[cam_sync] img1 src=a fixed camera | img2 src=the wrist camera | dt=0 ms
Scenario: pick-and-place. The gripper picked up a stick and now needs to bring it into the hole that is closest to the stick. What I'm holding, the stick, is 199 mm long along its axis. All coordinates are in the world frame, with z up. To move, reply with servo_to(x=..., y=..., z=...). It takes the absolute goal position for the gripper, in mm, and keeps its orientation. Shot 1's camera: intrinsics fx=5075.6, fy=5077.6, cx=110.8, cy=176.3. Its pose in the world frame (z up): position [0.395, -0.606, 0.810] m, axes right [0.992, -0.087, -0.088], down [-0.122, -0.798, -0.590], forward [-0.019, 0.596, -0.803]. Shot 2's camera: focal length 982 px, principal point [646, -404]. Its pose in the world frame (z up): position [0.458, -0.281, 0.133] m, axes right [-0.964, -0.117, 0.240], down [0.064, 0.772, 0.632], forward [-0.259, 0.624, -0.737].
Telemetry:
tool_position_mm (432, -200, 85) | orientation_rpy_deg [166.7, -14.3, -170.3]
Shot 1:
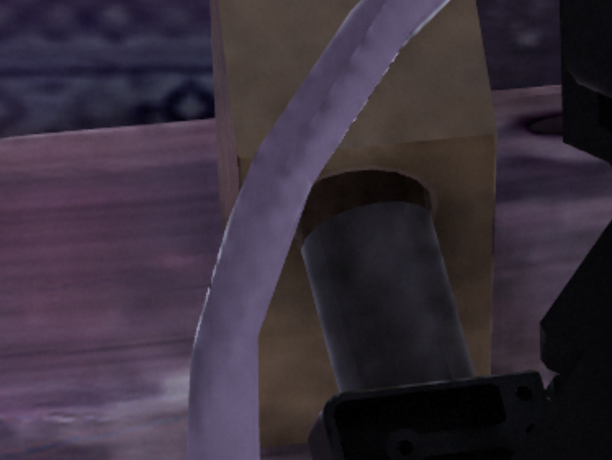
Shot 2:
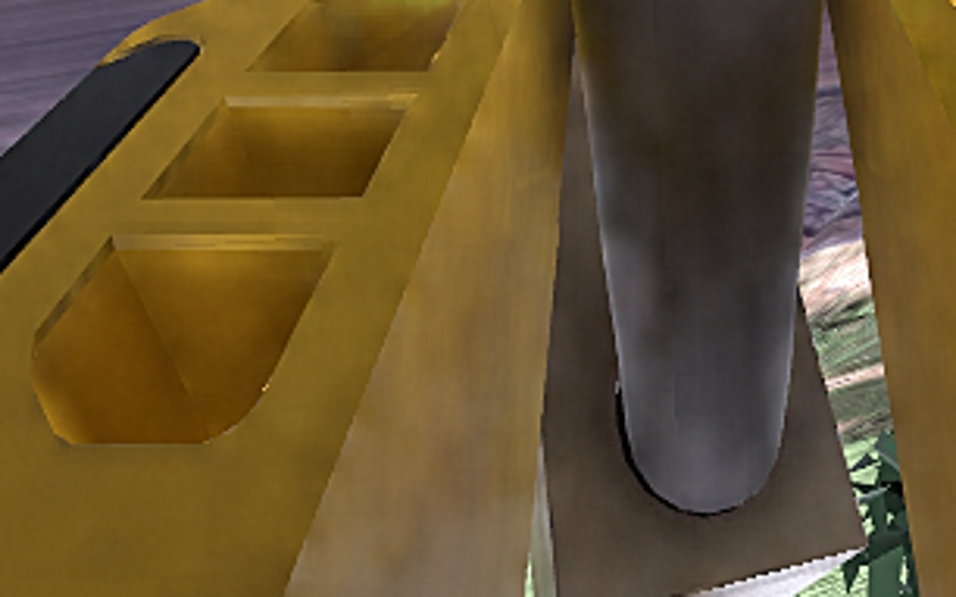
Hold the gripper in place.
servo_to(x=432, y=-200, z=85)

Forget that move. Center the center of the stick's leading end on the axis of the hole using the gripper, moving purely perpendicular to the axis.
servo_to(x=431, y=-200, z=83)
